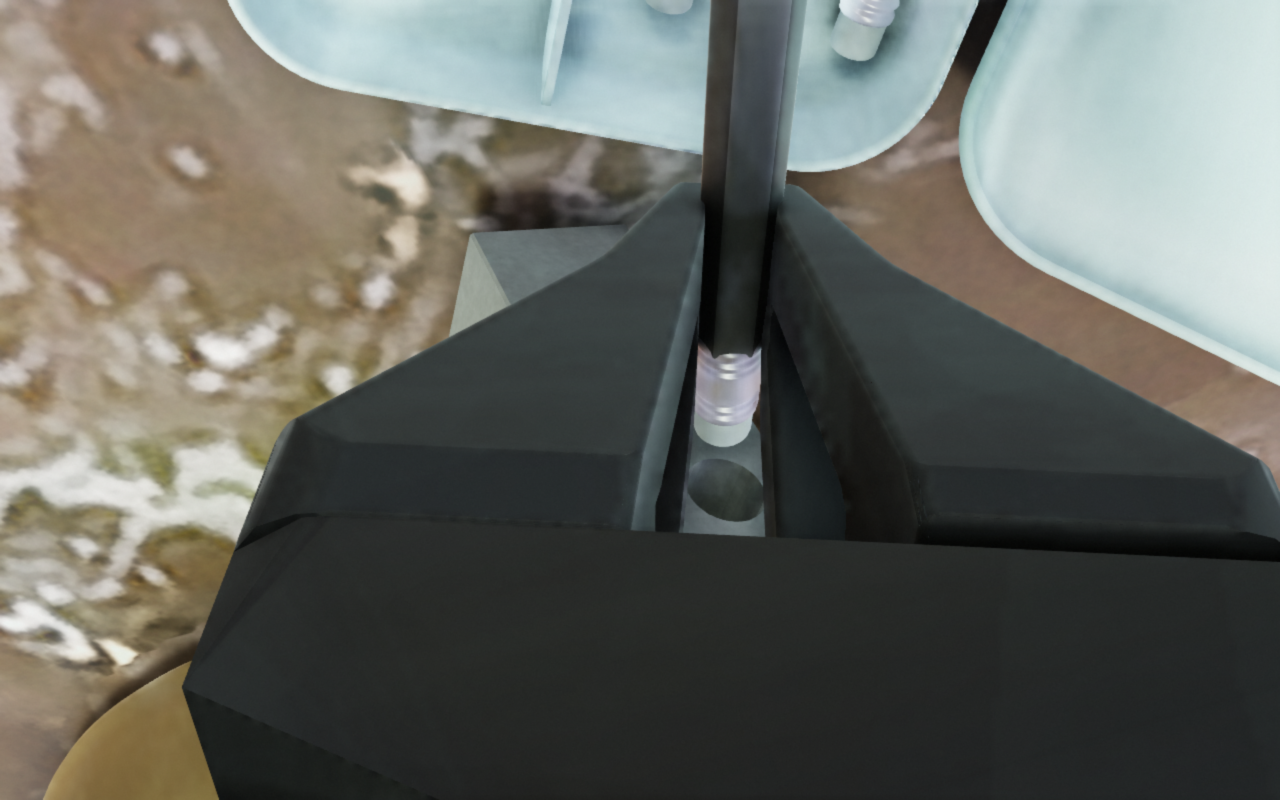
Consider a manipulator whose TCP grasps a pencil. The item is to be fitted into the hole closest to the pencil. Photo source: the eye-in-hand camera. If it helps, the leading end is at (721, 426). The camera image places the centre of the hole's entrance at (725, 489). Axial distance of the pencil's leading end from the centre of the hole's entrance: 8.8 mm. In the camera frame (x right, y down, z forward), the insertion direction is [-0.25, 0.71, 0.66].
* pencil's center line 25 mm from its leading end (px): (733, 289)
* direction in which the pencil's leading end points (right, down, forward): [0.00, 0.59, 0.81]
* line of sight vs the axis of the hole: 47 degrees
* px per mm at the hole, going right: 8.0
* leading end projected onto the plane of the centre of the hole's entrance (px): (701, 475)
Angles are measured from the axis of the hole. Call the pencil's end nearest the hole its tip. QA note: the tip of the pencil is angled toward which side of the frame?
Right
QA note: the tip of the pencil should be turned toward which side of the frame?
Left
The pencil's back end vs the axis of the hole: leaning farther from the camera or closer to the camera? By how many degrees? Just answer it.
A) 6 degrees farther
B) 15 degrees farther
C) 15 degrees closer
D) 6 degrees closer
C
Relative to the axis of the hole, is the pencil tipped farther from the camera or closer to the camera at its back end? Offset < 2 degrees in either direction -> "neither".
closer
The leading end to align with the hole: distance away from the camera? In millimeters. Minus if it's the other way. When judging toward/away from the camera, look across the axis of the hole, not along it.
-0.5
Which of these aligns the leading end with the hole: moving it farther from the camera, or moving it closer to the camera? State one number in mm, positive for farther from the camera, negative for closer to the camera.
-0.5
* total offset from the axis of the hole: 3.6 mm
